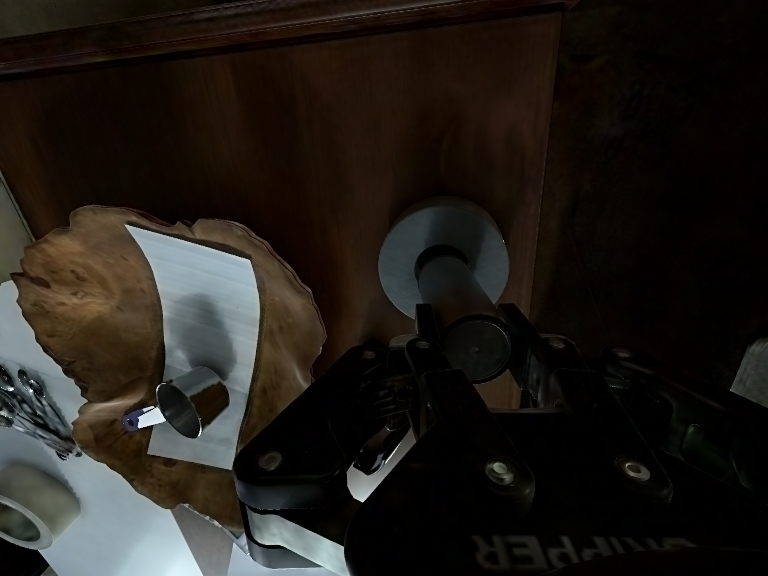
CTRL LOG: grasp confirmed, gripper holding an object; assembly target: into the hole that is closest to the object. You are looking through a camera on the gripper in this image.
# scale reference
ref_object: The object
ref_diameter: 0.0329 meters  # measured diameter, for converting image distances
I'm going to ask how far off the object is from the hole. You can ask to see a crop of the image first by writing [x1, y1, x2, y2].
[340, 230, 540, 430]
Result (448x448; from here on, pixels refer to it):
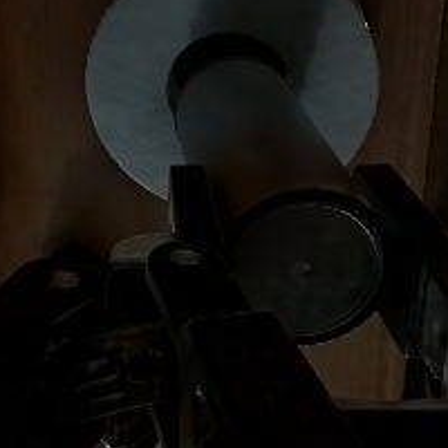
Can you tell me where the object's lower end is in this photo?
(234, 114)
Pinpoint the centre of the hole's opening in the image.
(227, 90)
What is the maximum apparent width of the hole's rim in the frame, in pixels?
124 px
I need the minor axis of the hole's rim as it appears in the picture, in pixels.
113 px
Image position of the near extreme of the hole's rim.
(231, 32)
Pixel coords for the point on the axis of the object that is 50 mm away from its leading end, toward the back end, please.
(271, 196)
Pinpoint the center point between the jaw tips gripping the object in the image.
(274, 206)
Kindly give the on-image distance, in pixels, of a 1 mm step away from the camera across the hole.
3.4
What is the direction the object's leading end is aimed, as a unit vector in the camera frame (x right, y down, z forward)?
[0.00, -0.37, 0.93]
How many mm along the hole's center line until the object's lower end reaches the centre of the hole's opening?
5.8 mm
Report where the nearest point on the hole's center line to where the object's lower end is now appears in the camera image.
(227, 99)
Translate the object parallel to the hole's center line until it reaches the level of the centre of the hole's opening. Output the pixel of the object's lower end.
(235, 105)
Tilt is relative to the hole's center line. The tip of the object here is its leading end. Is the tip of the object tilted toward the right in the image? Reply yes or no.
no
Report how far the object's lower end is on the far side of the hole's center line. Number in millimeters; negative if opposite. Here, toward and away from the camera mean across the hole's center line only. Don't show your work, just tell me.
4.3
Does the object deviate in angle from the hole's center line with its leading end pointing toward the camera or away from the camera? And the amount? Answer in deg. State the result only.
Away, 4.3°
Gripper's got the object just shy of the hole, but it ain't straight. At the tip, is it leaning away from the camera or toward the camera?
Away
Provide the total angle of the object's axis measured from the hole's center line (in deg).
10.6°
